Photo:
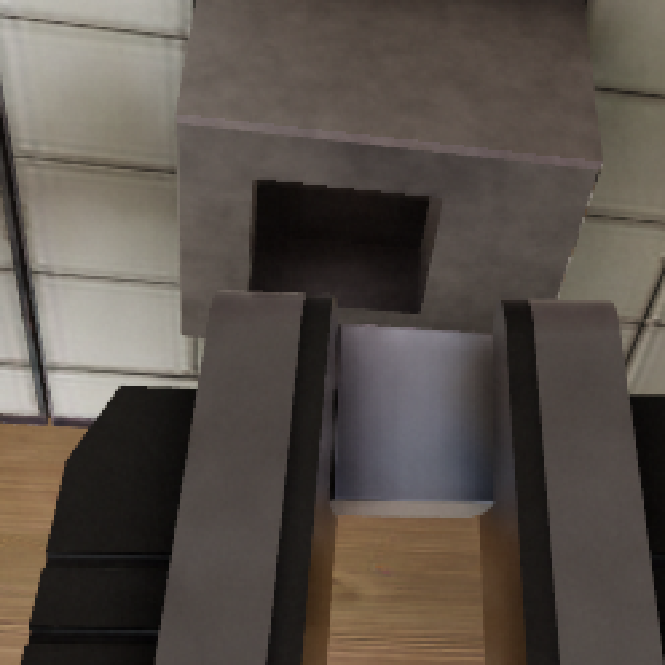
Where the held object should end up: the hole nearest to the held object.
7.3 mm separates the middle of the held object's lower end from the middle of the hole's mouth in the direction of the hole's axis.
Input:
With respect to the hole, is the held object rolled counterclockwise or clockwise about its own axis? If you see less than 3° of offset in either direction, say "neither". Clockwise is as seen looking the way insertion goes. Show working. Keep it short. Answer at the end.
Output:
Across its leading end, its midline runs from (325, 341) to (491, 351)
Matched to the hole, that would run from (324, 343) to (493, 349)
So it's rolled about 6° clockwise
Final answer: clockwise
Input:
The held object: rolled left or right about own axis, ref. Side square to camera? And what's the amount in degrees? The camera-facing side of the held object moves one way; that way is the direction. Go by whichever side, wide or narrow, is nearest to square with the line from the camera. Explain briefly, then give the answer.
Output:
Across its leading end, its midline runs from (325, 341) to (491, 351)
Square to the camera, that would run from (324, 345) to (494, 347)
So it's rolled about 12° right
Final answer: 12° right
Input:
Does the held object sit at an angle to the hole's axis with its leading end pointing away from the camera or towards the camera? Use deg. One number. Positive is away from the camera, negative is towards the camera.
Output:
-26
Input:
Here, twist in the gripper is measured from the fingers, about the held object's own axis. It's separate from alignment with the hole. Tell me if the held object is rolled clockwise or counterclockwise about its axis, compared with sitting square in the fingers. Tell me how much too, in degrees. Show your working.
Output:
Across its leading end, its midline runs from (325, 341) to (491, 351)
Square in the fingers, that would run from (324, 345) to (494, 348)
So it's rolled about 11° clockwise
Final answer: 11° clockwise
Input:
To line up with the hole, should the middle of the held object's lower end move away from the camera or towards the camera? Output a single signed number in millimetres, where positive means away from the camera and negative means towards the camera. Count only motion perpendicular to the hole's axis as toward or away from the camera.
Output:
-1.1
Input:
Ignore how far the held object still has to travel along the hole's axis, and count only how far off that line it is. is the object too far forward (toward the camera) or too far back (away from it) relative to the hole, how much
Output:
too far back, 1.1 mm
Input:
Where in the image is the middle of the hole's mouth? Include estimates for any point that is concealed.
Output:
(341, 250)
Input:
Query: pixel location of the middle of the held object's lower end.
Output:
(410, 346)
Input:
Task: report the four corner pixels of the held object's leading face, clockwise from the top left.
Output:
(339, 322), (515, 334), (470, 366), (312, 358)
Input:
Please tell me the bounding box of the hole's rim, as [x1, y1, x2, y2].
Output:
[247, 178, 443, 314]
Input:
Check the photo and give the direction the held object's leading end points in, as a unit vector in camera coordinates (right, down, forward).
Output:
[-0.01, -0.97, 0.23]
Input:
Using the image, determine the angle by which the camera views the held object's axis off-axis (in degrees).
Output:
78
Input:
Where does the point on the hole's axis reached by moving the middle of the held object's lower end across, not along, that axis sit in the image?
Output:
(337, 334)
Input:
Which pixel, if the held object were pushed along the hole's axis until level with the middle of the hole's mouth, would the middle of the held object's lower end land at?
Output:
(411, 263)
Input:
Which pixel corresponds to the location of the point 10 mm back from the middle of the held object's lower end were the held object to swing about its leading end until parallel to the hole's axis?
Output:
(408, 476)
